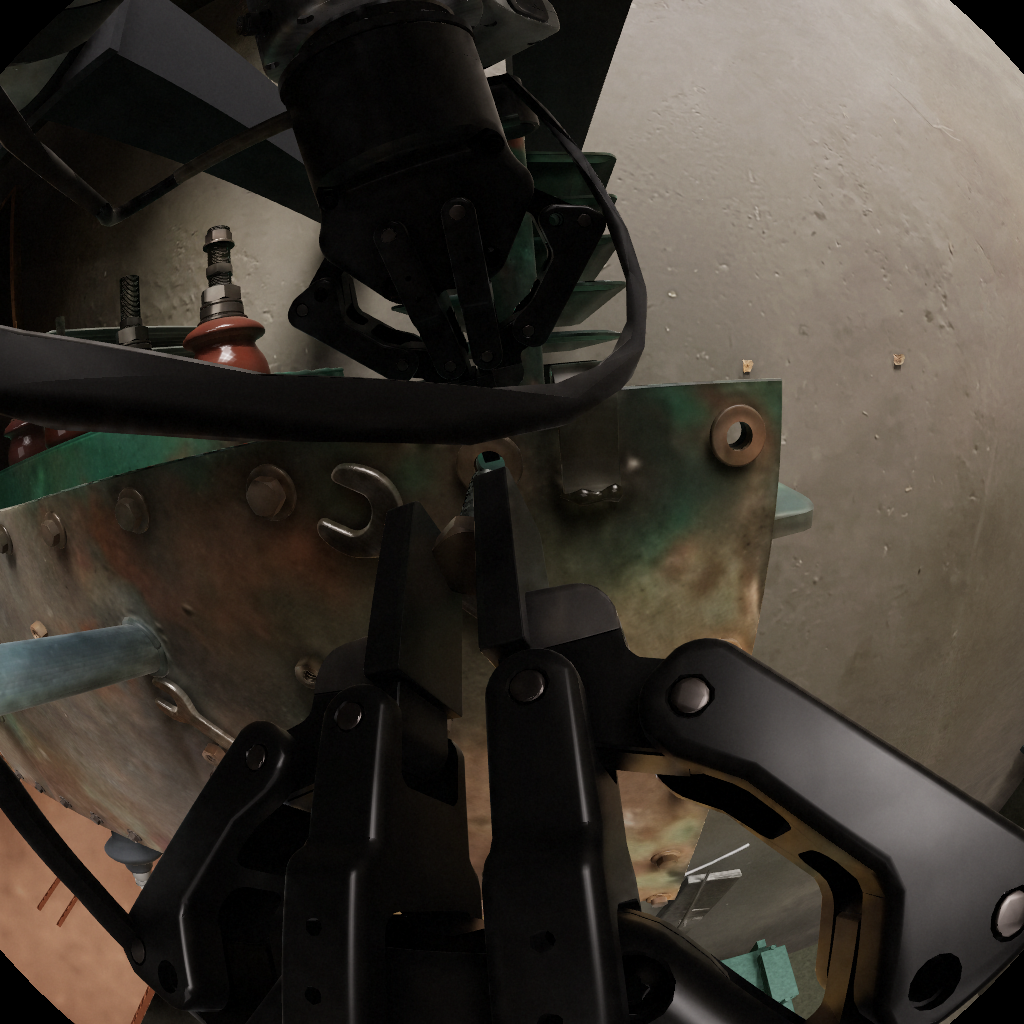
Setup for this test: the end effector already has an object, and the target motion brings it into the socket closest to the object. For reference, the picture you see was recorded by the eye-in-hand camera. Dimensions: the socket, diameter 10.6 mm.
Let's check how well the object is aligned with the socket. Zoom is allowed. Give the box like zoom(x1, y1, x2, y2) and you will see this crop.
zoom(440, 390, 560, 510)
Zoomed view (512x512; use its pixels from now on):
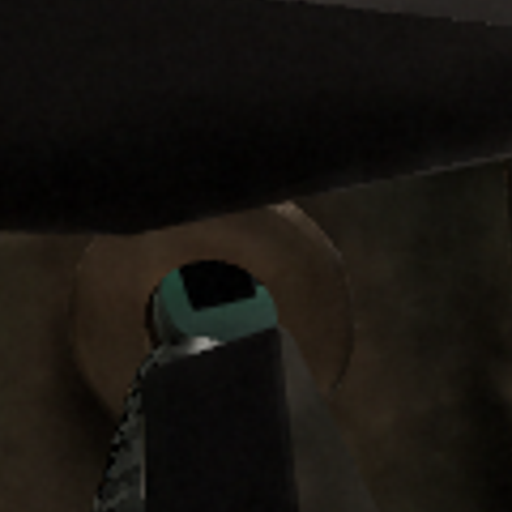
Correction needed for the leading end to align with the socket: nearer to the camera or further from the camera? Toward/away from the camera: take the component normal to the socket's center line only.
further
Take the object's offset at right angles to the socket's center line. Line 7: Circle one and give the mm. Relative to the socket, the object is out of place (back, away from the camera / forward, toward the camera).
Forward, toward the camera, 4.1 mm
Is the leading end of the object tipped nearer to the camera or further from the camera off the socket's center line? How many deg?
Can't tell exactly from this view: probably between 25.0° nearer and 8.0° further. A closer look or another angle would help.
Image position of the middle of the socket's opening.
[210, 325]
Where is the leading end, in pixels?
[197, 398]
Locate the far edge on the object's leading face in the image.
[182, 459]
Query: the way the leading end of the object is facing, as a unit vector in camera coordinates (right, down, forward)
[0.02, -0.39, 0.92]
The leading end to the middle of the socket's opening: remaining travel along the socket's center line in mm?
31.4 mm
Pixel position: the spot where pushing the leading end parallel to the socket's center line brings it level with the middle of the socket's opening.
[226, 280]
